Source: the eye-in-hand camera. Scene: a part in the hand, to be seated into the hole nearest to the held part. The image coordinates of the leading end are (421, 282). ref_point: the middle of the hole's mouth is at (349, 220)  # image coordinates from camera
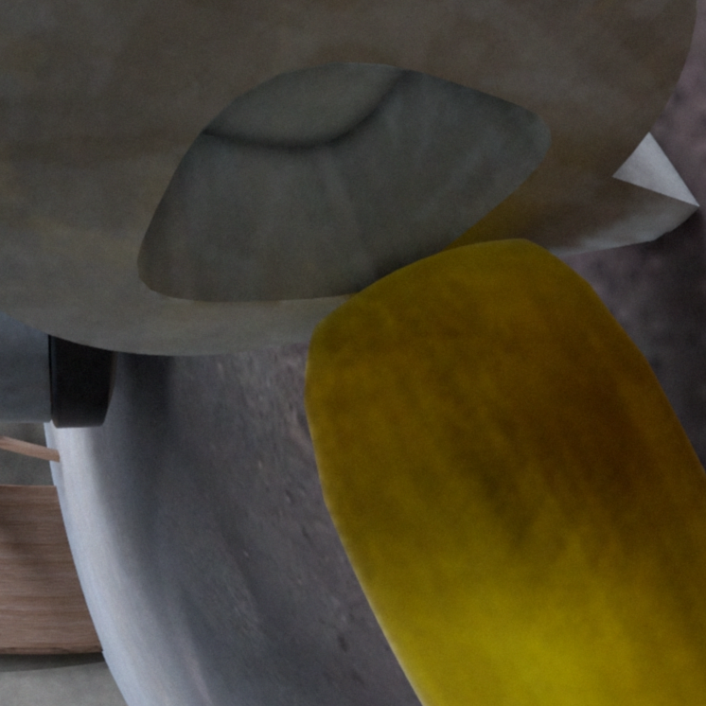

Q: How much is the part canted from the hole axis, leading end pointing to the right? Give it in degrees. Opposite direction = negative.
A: -1
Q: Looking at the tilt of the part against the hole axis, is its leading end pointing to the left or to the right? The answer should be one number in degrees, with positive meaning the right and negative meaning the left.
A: -1
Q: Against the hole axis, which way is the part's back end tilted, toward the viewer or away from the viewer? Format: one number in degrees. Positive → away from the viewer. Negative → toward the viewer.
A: 4
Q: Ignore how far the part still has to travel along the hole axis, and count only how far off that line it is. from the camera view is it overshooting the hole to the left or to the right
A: to the right
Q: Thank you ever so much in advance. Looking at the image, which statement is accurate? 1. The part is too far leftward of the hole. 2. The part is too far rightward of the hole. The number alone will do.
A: 2
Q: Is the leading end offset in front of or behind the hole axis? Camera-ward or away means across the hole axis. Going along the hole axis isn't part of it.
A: Behind
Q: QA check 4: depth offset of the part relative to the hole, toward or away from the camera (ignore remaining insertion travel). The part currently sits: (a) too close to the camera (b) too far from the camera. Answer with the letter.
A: b
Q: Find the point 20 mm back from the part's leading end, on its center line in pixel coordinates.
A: (498, 451)
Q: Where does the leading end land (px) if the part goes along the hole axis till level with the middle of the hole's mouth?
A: (412, 262)
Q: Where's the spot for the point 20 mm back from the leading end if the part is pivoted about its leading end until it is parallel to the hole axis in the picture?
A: (495, 454)
